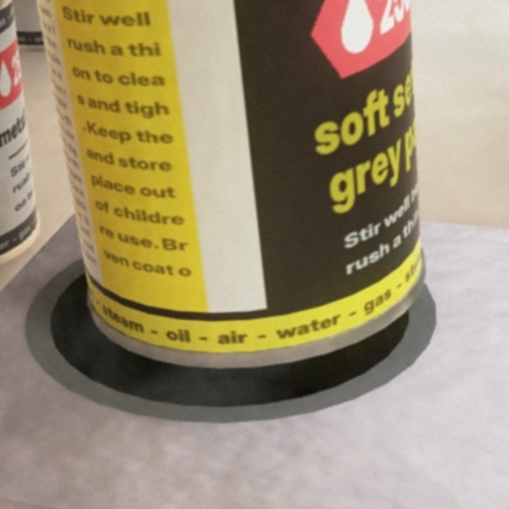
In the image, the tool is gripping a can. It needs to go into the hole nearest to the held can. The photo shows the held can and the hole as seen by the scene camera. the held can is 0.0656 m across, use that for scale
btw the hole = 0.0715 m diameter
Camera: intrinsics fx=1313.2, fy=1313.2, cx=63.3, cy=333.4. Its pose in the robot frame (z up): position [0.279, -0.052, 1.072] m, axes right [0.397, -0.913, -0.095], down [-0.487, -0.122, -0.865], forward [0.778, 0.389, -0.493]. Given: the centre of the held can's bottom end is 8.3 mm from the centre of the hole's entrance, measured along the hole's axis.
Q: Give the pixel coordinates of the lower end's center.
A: [253, 280]
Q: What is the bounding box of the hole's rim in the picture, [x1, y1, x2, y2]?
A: [50, 232, 408, 406]
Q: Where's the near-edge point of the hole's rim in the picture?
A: [227, 407]
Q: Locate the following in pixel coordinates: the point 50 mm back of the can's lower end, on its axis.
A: [225, 33]
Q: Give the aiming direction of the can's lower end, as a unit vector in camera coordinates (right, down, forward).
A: [0.17, 0.86, 0.48]
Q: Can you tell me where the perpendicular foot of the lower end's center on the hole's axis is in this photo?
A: [224, 273]
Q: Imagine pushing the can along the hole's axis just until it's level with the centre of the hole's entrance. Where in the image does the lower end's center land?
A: [254, 316]
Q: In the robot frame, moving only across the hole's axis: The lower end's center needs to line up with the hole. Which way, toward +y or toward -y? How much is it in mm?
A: +y, 6.3 mm
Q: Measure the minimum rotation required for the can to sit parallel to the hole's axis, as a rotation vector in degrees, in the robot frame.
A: [4, 1, 0]
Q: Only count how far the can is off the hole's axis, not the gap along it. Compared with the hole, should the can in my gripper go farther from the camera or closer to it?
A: It should go farther from the camera.
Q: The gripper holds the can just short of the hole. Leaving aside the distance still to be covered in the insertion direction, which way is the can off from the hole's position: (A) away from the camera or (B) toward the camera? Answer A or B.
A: B
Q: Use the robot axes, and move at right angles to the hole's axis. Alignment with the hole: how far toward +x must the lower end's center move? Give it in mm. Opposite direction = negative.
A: 1.5
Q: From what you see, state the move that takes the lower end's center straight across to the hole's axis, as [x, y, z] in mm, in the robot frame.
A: [1.5, 6.3, 0.0]
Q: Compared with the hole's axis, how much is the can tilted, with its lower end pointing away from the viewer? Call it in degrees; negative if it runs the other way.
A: 0
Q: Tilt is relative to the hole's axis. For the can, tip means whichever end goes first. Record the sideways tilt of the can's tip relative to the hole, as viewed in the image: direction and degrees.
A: Right, 4°
